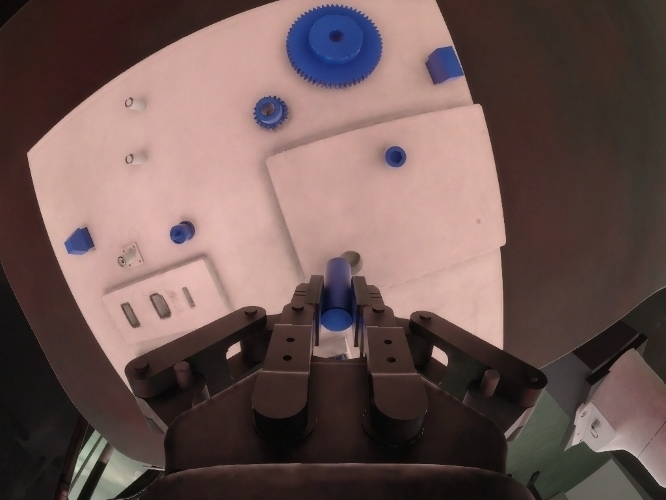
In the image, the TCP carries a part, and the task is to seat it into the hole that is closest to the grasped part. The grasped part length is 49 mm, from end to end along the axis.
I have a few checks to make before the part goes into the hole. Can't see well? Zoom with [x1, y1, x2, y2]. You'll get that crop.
[290, 230, 390, 330]
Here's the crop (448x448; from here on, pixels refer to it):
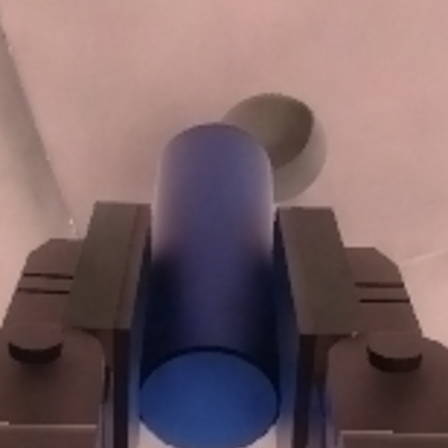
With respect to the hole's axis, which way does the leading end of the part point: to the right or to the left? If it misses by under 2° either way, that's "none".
right
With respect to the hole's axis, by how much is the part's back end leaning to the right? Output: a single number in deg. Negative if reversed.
-7
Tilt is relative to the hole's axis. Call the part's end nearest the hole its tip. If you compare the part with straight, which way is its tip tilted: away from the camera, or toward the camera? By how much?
Toward the camera, 9 degrees
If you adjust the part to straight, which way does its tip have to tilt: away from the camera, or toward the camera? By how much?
Away from the camera, 9 degrees
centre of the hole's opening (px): x=269, y=149
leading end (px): x=214, y=171
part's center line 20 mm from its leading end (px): x=212, y=252
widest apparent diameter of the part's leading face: 114 px
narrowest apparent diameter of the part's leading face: 97 px
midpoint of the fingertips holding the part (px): x=211, y=302
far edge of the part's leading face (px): x=229, y=217
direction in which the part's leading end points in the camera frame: [0.03, -0.46, 0.89]
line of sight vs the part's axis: 31°
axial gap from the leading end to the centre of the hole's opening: 0.0088 m
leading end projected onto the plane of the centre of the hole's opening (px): x=209, y=150
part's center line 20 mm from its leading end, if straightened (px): x=225, y=226
